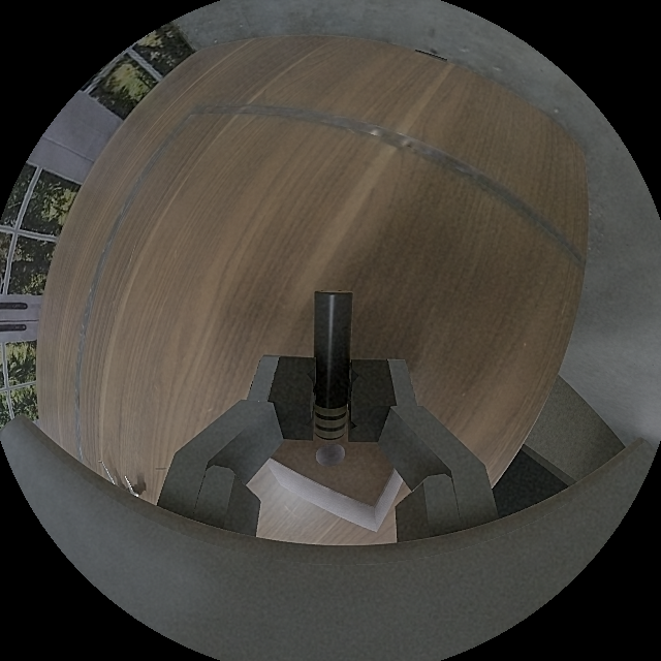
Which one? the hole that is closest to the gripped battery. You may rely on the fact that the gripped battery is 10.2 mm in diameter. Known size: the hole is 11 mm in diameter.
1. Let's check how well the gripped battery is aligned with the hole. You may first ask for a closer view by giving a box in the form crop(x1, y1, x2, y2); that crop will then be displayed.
crop(240, 290, 440, 490)
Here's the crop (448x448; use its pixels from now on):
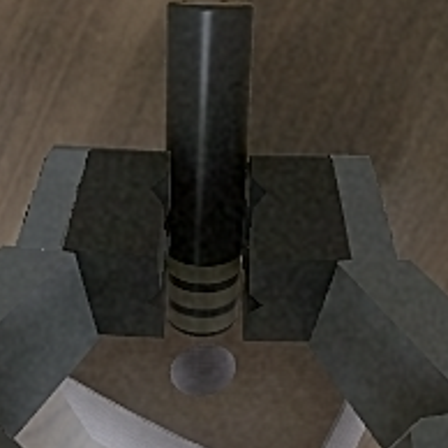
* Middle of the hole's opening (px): (202, 369)
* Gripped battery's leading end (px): (201, 321)
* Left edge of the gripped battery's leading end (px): (165, 324)
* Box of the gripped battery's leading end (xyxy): [165, 301, 236, 344]
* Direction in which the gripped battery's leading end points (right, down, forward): [-0.03, 0.97, 0.24]
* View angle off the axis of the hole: 36°
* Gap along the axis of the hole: 15 mm
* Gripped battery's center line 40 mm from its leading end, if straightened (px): (135, 64)
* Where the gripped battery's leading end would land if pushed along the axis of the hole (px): (217, 379)

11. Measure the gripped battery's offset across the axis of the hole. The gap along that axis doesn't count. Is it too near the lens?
Yes

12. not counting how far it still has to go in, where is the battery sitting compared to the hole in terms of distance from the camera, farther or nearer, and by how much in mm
nearer, 3 mm

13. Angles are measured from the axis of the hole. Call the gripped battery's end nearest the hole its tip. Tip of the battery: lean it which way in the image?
Right

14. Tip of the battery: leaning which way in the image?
Left

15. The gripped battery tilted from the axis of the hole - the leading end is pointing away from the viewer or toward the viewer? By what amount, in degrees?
Toward, 9°

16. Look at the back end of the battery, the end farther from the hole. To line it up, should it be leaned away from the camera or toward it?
Toward it
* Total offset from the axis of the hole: 3 mm
